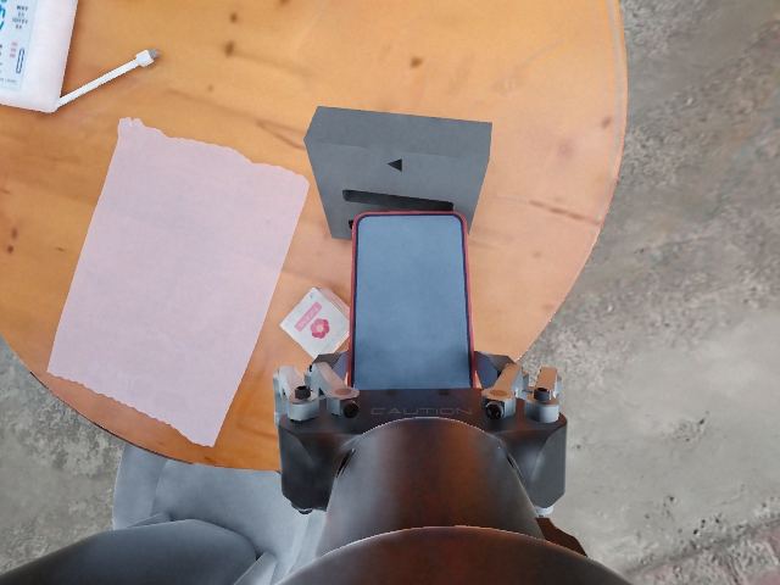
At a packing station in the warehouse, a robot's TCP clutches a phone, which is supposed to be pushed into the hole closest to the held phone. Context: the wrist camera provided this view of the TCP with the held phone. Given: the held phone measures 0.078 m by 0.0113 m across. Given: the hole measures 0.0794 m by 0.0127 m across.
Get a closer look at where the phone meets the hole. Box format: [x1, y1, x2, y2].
[250, 120, 520, 390]
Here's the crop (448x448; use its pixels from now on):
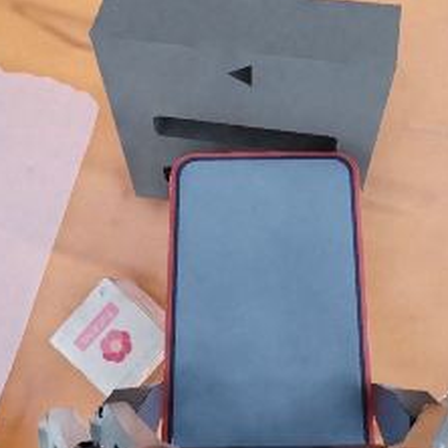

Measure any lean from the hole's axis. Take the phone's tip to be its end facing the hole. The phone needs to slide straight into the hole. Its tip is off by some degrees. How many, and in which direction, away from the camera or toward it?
10 degrees, toward the camera.

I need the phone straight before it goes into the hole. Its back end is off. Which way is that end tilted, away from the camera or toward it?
Away from the camera.

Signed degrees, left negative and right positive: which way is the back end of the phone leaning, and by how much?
+11°

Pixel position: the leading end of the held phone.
(263, 156)

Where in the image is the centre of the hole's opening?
(244, 136)

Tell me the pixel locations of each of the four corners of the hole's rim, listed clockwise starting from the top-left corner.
(151, 114), (339, 137), (336, 157), (156, 135)

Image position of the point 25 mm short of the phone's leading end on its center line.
(264, 211)

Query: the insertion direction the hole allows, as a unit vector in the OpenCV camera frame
[0.18, -0.88, 0.44]

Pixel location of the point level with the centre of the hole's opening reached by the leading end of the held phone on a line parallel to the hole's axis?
(266, 142)

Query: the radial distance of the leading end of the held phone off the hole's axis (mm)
10 mm
